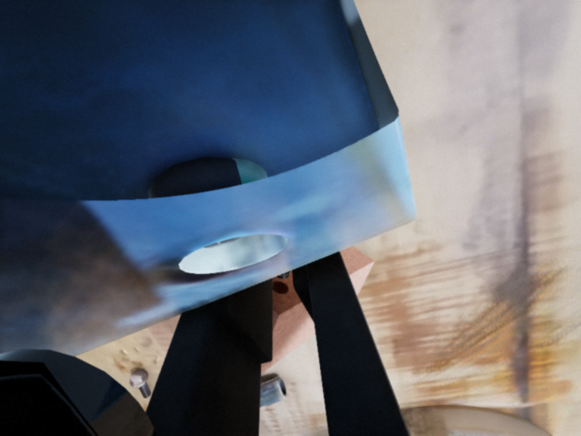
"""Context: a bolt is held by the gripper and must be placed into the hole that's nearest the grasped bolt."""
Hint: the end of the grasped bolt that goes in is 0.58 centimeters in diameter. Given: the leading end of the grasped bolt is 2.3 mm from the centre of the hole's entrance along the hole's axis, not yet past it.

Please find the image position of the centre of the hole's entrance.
(279, 287)

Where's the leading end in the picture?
(282, 274)

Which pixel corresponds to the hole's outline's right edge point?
(288, 290)

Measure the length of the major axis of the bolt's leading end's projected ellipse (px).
16

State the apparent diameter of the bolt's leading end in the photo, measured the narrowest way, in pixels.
10

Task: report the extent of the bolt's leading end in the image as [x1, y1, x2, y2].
[274, 269, 290, 280]

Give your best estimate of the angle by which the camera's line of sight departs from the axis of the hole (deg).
51.5

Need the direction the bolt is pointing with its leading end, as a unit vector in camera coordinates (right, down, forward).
[-0.08, 0.87, 0.49]

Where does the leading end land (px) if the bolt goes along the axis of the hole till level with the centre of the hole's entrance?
(280, 279)

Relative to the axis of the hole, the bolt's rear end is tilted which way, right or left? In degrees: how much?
11.2 degrees left

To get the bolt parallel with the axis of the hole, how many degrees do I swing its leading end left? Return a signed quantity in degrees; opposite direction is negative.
11.2

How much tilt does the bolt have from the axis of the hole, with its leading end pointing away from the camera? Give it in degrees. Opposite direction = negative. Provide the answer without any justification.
5.7

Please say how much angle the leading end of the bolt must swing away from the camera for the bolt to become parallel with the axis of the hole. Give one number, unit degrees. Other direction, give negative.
-5.7

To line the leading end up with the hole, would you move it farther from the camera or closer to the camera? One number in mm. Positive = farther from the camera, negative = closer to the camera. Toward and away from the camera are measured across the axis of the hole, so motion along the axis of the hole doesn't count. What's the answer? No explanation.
-4

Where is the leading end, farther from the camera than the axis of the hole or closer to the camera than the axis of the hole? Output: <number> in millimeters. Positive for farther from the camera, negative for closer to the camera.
4
